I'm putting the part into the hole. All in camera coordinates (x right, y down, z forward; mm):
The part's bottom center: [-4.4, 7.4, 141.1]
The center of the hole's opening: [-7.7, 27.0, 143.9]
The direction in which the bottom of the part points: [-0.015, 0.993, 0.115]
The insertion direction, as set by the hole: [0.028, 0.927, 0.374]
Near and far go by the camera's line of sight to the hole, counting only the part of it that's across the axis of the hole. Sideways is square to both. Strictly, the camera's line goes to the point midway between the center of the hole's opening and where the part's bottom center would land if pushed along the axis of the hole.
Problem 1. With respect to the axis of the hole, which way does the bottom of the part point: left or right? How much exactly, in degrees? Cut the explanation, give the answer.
3° left
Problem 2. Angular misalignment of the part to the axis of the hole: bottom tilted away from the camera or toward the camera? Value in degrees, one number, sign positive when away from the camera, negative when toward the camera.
-15
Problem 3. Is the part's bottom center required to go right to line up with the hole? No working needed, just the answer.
no
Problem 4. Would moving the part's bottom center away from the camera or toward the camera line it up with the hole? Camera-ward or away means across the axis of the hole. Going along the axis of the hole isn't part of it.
toward
